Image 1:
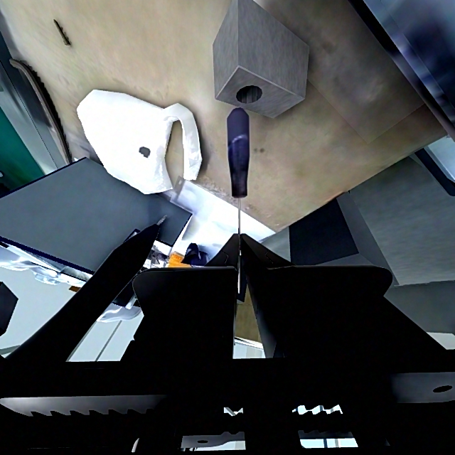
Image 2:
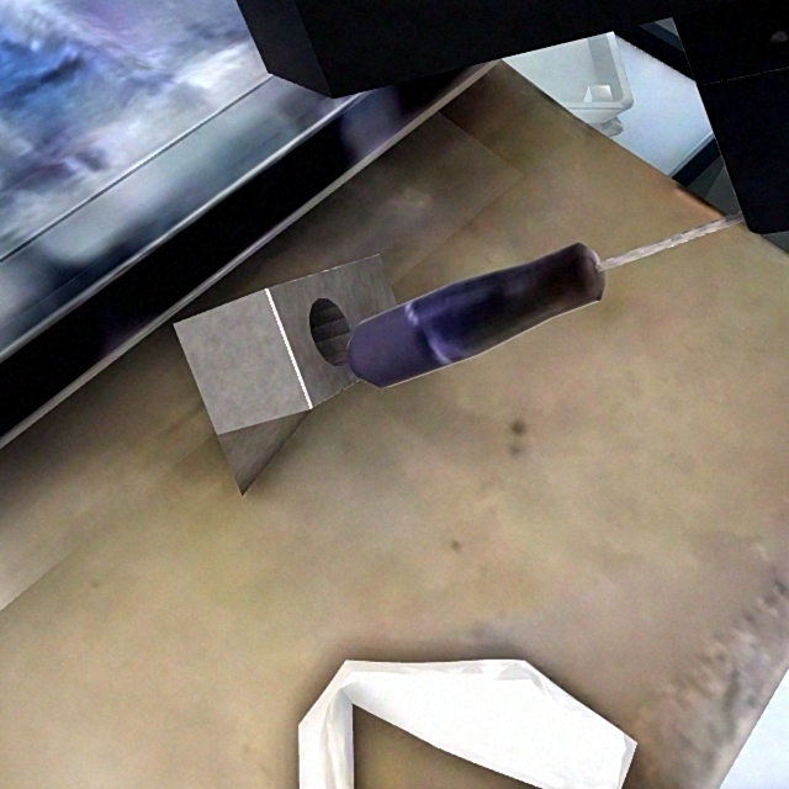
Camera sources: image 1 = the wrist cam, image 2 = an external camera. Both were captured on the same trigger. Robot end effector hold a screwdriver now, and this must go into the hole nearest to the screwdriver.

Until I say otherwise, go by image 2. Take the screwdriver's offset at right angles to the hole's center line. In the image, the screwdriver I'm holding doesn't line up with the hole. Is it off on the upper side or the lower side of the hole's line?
lower
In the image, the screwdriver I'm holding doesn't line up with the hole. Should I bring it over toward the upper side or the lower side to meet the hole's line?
upper
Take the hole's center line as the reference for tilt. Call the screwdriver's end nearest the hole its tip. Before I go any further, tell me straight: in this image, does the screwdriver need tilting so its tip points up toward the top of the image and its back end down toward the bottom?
Yes
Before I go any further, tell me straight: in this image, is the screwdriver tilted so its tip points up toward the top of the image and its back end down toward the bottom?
No
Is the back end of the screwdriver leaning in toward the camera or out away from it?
toward
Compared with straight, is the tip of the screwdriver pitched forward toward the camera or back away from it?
The tip is pitched back away from the camera.
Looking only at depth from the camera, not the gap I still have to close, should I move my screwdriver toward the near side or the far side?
Toward the far side.
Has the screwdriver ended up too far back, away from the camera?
No
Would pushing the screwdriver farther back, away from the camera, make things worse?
No
